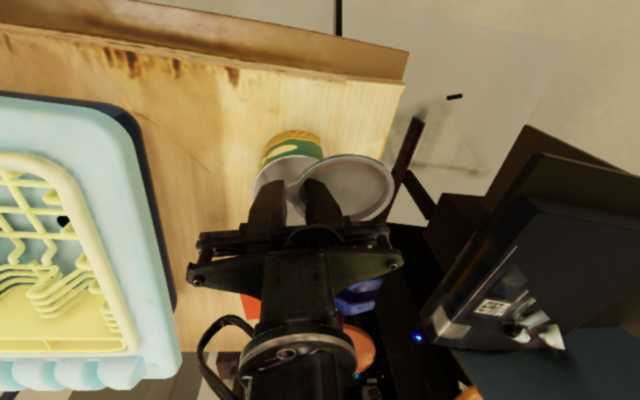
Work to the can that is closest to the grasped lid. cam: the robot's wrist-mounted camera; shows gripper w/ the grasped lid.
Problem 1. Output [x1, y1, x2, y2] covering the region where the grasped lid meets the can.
[210, 40, 500, 330]
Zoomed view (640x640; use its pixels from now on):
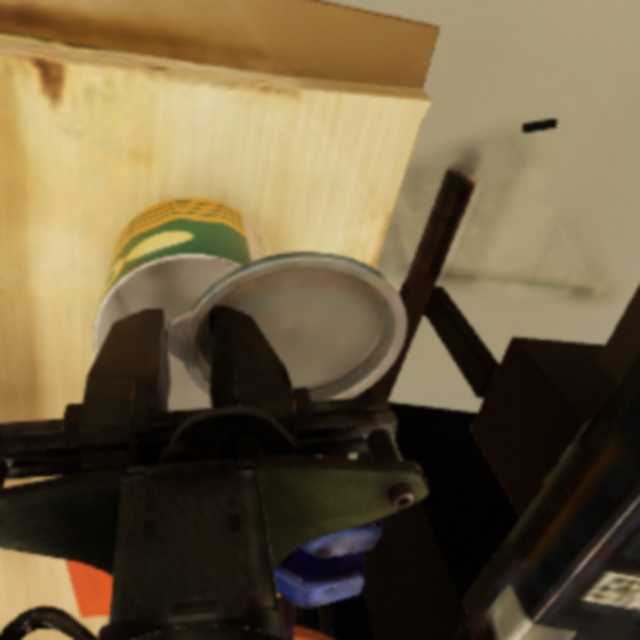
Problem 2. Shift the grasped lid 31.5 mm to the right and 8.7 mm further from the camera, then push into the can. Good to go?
Not yet. That move goes the wrong way. Swing the grasped lid's tail end 13° nearer to the camera, pivoting on its leading end. Shift the grasped lid 31.5 mm to the left and 8.7 mm further from the camera. Then slide it straight in.
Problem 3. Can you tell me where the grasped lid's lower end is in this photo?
[290, 326]
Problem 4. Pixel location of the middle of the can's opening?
[192, 344]
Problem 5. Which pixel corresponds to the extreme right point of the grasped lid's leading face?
[385, 315]
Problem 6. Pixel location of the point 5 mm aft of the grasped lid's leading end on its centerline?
[293, 338]
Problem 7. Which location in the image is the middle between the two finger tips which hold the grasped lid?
[190, 340]
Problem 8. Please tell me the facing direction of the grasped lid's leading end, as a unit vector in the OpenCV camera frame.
[-0.08, -0.73, 0.68]
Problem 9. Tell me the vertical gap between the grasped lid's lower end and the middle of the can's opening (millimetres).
10.7
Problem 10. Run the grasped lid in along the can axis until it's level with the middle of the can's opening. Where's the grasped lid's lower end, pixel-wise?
[286, 309]
